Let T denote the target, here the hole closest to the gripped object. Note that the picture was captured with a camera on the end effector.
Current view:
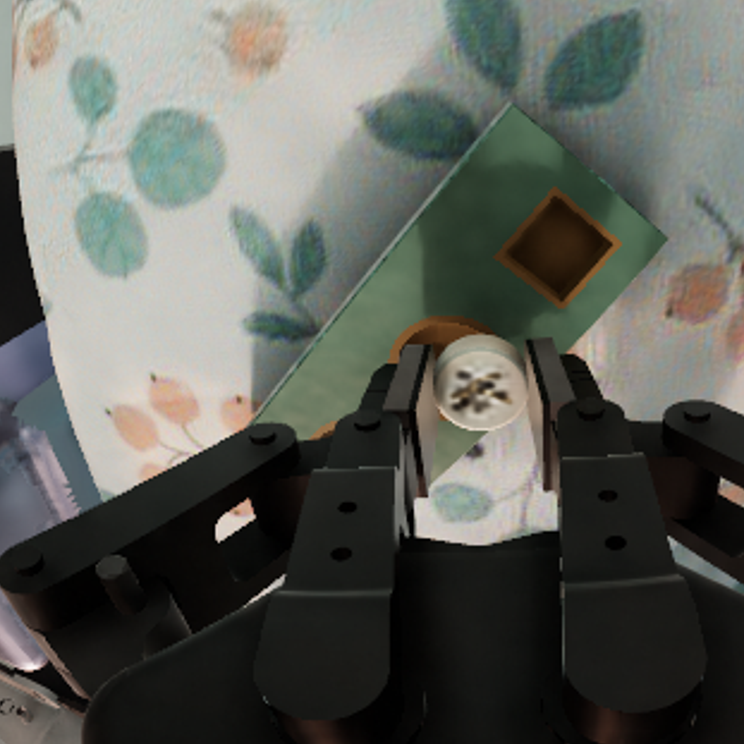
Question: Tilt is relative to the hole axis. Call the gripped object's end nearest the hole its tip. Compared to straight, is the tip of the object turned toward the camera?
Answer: No
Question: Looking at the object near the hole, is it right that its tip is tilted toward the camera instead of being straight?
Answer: No
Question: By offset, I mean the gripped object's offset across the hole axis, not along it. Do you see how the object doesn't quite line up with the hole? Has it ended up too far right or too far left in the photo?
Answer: It's ended up too far right.
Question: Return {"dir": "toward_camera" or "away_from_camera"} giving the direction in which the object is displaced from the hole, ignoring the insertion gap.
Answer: {"dir": "toward_camera"}
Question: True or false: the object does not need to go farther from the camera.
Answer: False
